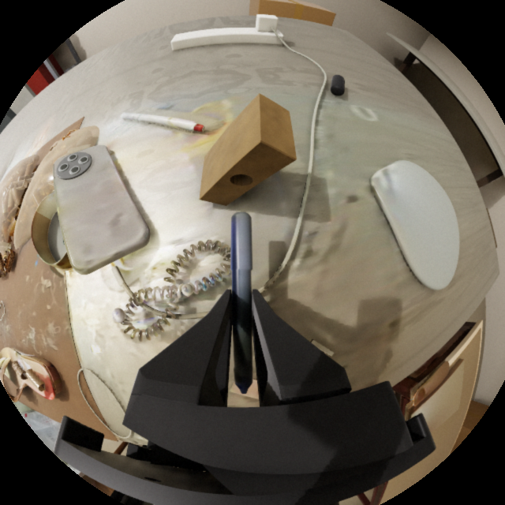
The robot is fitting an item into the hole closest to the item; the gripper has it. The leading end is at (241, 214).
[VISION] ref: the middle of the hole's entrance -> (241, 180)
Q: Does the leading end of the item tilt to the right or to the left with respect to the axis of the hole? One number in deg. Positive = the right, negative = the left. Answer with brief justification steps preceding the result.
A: Leading end at (241, 214)
50 mm back along its center line: (241, 295)
If it were straight, that would be at (240, 295)
The difference has a component of 1.4 px to the right
At about 1.7 px/mm, that's 1.4 / 1.7 = 0.8 mm
Its rear end leans asin(0.8 / 50) = 1° that way, so its leading end points to the left
So: -1
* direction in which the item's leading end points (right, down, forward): [-0.01, -0.98, 0.17]

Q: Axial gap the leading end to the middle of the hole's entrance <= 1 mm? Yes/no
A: no
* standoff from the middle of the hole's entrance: 23.8 mm
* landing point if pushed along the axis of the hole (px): (242, 182)
